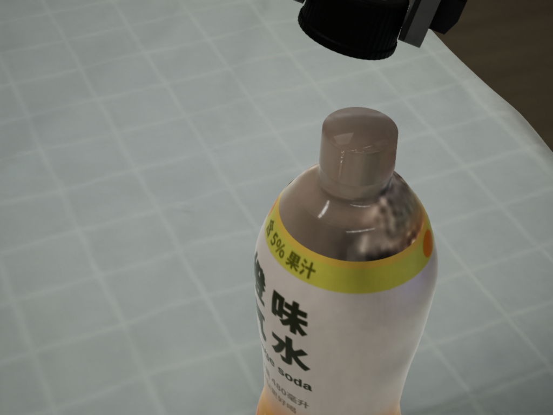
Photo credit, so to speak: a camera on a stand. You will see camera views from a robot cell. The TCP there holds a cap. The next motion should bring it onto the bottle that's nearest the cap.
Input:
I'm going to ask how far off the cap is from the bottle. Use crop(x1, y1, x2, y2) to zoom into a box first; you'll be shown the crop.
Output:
crop(240, 0, 510, 270)
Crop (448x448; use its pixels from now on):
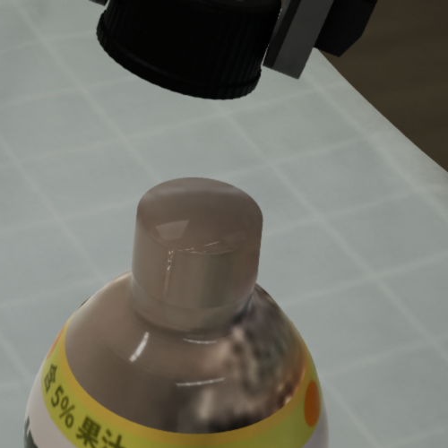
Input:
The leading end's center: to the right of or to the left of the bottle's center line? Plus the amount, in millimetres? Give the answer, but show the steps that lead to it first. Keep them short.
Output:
Leading end at (176, 56), bottle at (200, 214)
Gap along the axis ≈ 38.8 mm
Pushed straight on, it lands at (159, 227)
Its miss has a component of 38.7 px to the left
Scale that way ≈ 5.12 px/mm
Offset = 38.7 / 5.12 = 7.6 mm
=> Left, 7.6 mm
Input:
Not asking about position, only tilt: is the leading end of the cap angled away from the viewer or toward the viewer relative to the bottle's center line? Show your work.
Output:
Leading end at (176, 56)
10 mm back along its center line: (194, 6)
If it were straight, that would be at (181, 7)
The difference has a component of 4.3 px away from the viewer
At about 2.94 px/mm, that's 4.3 / 2.94 = 1.5 mm
Its top leans asin(1.5 / 10) = 9° that way, so its leading end points toward the viewer
=> Toward
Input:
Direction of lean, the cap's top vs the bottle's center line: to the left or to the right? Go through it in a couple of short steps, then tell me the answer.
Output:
Leading end at (176, 56)
10 mm back along its center line: (194, 6)
If it were straight, that would be at (181, 7)
The difference has a component of 13.3 px to the right
At about 5.69 px/mm, that's 13.3 / 5.69 = 2.3 mm
Its top leans asin(2.3 / 10) = 13° that way, so its leading end points to the left
=> Right
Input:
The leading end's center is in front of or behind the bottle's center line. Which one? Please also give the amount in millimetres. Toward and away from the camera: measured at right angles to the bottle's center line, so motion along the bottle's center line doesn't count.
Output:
In front, 5.2 mm
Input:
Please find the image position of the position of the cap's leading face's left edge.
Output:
(95, 29)
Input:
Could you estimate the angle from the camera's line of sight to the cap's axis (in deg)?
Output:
67°
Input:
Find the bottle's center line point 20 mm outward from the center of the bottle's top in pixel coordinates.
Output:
(209, 130)
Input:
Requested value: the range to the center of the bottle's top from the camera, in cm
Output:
33.8 cm
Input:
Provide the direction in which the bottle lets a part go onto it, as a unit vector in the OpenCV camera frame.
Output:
[-0.04, 0.74, 0.67]
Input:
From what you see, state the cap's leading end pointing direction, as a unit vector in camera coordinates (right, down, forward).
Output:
[-0.29, 0.79, 0.55]
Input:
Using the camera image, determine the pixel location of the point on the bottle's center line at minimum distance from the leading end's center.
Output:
(220, 45)
